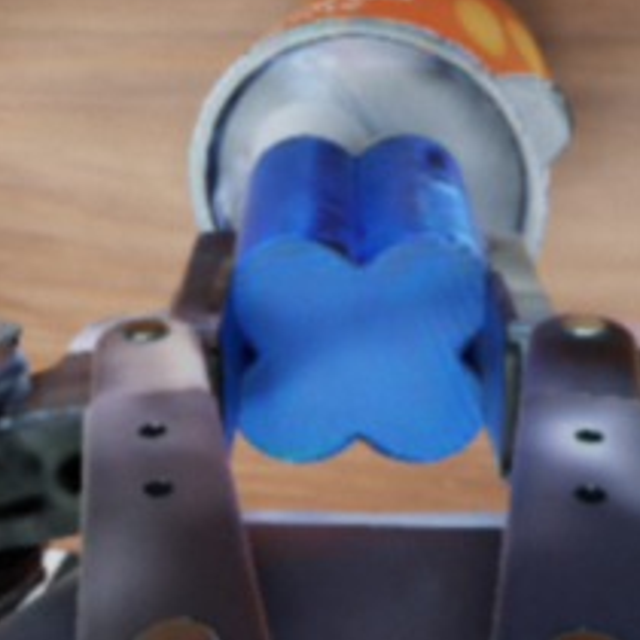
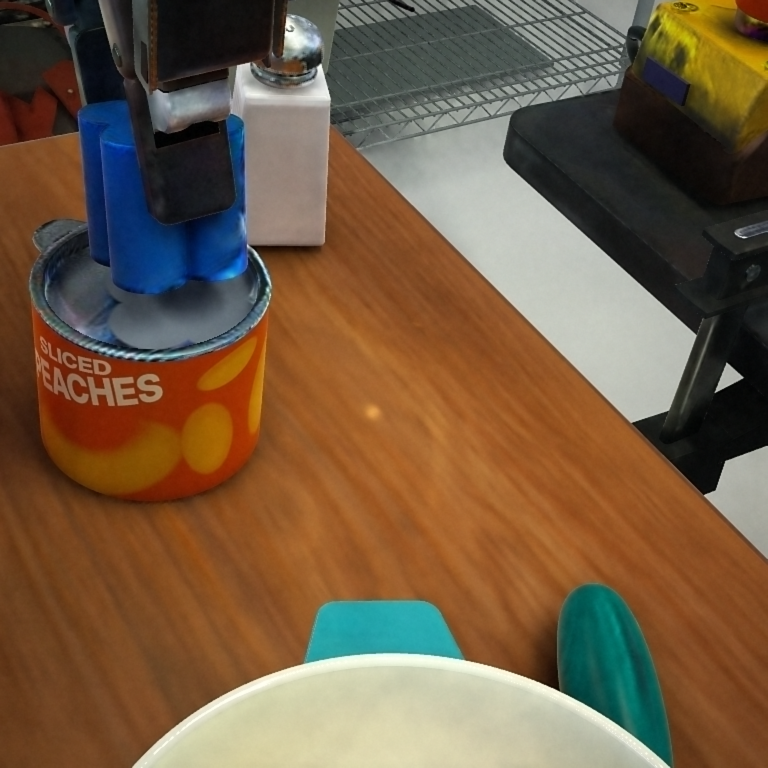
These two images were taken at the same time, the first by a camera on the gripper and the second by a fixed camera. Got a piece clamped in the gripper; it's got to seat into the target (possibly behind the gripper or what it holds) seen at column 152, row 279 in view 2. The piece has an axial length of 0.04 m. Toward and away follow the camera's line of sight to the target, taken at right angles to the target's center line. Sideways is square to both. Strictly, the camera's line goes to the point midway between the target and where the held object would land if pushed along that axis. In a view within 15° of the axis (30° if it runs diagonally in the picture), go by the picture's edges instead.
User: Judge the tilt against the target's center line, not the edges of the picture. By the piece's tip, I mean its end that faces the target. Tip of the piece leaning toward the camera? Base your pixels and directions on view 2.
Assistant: Yes
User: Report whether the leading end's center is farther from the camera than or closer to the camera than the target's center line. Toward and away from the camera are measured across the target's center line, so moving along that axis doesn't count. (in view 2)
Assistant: farther
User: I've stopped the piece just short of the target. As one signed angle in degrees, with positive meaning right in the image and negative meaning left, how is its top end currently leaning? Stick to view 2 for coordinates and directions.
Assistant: -4°
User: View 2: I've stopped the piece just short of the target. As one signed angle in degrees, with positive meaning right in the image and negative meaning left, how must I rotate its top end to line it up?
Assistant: 4°
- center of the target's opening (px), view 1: [360, 196]
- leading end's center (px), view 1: [354, 232]
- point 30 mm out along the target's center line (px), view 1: [324, 270]
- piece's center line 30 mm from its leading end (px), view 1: [357, 319]
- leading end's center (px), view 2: [168, 259]
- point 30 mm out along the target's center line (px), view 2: [152, 185]
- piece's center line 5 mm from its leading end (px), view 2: [167, 242]
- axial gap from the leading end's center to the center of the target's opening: 5.5 mm
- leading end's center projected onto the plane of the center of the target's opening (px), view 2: [168, 276]
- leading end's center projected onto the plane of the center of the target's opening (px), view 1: [360, 220]
